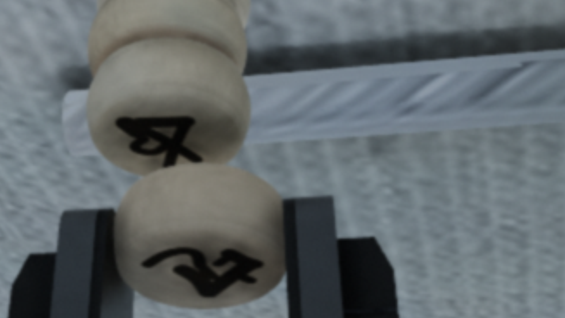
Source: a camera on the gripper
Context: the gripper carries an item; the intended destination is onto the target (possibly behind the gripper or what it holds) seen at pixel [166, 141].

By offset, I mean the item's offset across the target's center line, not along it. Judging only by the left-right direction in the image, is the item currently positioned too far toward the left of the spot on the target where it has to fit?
No
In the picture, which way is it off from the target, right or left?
right
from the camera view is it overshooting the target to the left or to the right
to the right
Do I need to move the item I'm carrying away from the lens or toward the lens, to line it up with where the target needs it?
I need to move it away from the lens.
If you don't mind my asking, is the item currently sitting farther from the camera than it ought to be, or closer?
closer
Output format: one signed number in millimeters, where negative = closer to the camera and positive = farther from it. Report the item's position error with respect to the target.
-1.9
